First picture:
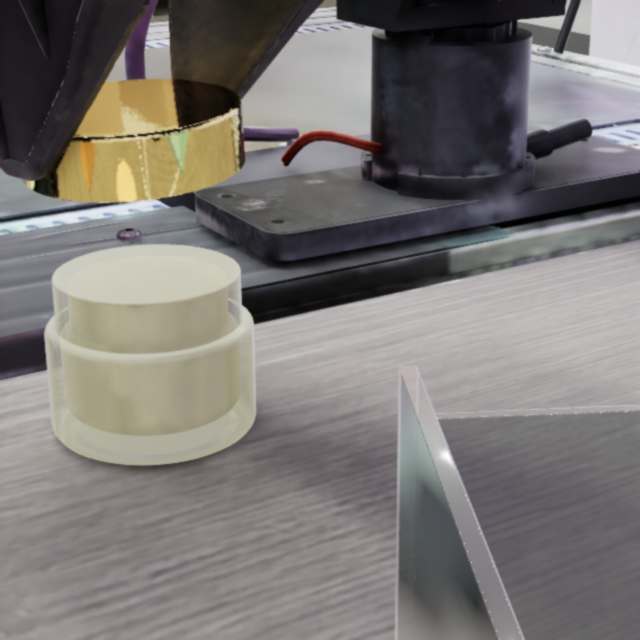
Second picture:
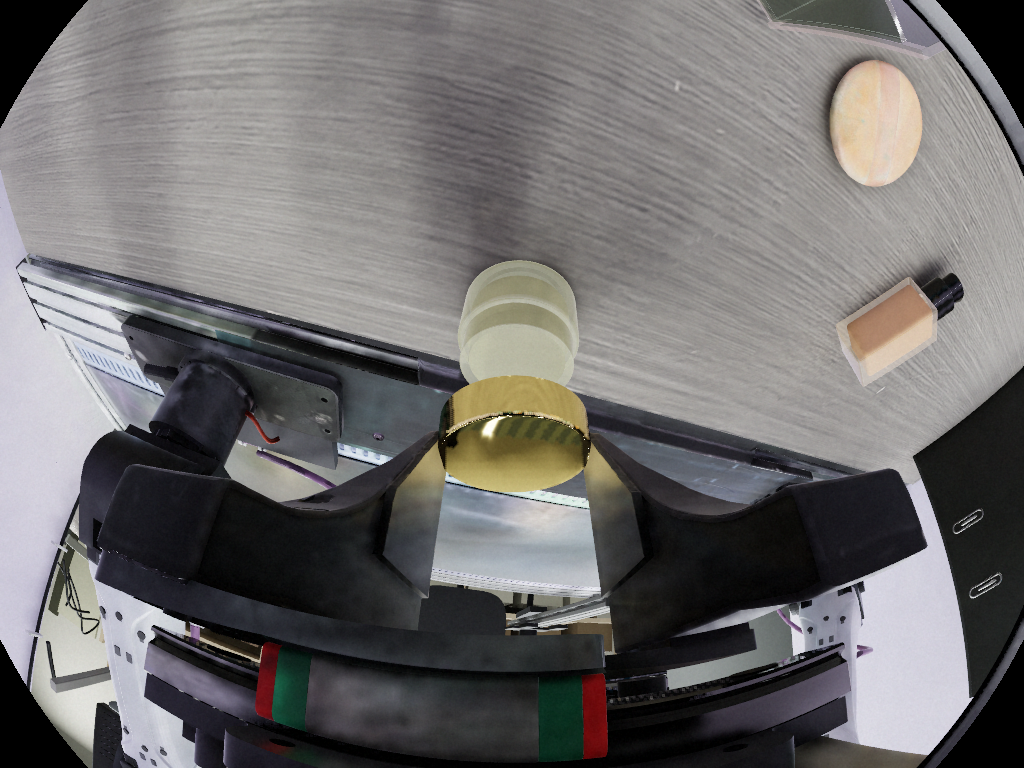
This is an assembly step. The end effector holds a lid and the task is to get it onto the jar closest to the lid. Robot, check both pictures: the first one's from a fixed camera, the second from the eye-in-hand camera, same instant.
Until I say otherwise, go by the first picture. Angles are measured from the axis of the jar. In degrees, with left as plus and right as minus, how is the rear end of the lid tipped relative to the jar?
+3°
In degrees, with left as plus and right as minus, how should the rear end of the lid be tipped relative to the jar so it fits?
-3°
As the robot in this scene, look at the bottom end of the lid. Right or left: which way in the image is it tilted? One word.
right
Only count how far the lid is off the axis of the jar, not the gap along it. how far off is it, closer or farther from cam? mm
farther, 1.3 mm
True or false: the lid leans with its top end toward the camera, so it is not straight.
True
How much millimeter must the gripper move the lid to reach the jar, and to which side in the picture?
1.6 mm to the right
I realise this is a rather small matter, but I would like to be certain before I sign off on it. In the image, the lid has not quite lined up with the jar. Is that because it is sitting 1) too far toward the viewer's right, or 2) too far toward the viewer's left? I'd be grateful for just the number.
2
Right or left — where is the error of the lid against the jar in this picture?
Left
